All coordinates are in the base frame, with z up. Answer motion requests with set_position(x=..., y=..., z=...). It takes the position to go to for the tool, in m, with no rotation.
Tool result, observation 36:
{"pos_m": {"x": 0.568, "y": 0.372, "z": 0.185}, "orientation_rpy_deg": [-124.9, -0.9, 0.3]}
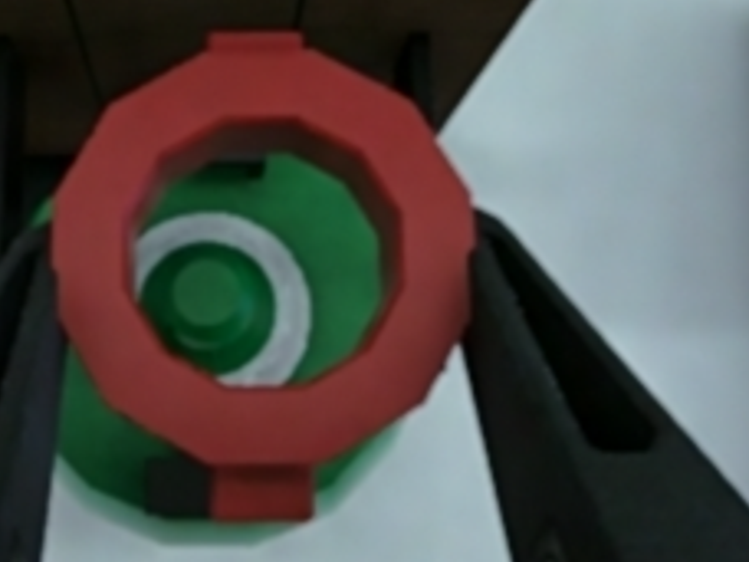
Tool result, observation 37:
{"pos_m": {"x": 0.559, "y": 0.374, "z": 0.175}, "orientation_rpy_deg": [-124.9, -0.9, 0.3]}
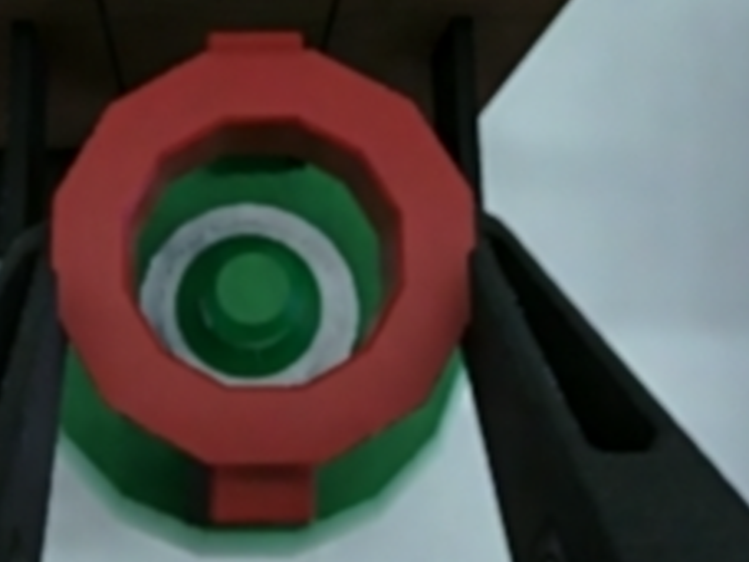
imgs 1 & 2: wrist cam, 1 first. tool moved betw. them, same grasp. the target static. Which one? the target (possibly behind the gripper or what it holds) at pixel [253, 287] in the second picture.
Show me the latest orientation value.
[-124.9, -0.9, 0.3]
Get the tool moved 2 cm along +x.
set_position(x=0.579, y=0.374, z=0.175)
